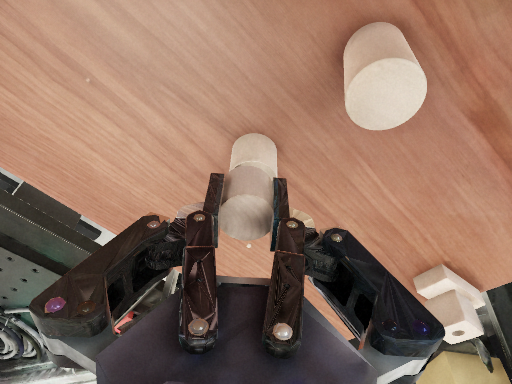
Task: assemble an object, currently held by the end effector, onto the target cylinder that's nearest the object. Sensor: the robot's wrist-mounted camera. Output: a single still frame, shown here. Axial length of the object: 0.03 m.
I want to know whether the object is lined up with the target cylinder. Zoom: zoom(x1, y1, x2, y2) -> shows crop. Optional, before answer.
zoom(170, 100, 300, 230)
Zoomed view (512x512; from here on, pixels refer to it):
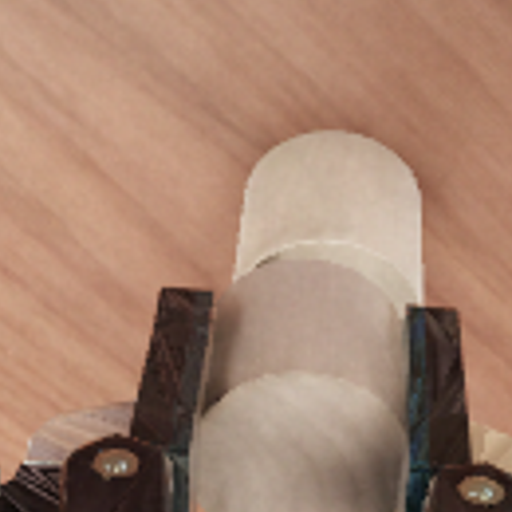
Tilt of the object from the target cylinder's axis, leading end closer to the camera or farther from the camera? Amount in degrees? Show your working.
Leading end at (304, 345)
20 mm back along its center line: (300, 424)
If it were straight, that would be at (297, 443)
The difference has a component of 17.8 px closer to the camera
At about 5.38 px/mm, that's 17.8 / 5.38 = 3.3 mm
Its rear end leans asin(3.3 / 20) = 9° that way, so its leading end points farther from the camera
=> farther, 9°
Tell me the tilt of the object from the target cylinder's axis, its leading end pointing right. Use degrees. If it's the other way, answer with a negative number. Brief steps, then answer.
Leading end at (304, 345)
20 mm back along its center line: (300, 424)
If it were straight, that would be at (297, 443)
The difference has a component of 1.7 px right
At about 7.56 px/mm, that's 1.7 / 7.56 = 0.2 mm
Its rear end leans asin(0.2 / 20) = 1° that way, so its leading end points left
=> -1
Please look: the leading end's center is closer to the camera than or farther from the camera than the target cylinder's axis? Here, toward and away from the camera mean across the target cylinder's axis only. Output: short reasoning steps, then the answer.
Leading end at (304, 345), target cylinder at (326, 319)
Gap along the axis ≈ 9.0 mm
Pushed straight on, it lands at (307, 305)
Its miss has a component of 13.4 px closer to the camera
Scale that way ≈ 5.17 px/mm
Offset = 13.4 / 5.17 = 2.6 mm
=> closer
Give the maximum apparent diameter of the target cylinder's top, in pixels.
194 px
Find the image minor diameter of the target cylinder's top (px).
148 px
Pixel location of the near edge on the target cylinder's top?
(331, 241)
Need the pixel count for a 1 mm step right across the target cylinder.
6.7
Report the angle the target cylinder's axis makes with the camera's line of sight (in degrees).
40°
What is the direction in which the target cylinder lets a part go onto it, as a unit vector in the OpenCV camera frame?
[0.03, -0.67, 0.75]
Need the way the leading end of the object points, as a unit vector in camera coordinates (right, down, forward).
[0.01, -0.53, 0.85]
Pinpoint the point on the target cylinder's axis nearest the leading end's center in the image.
(323, 359)
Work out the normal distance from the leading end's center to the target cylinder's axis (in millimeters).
3.9 mm
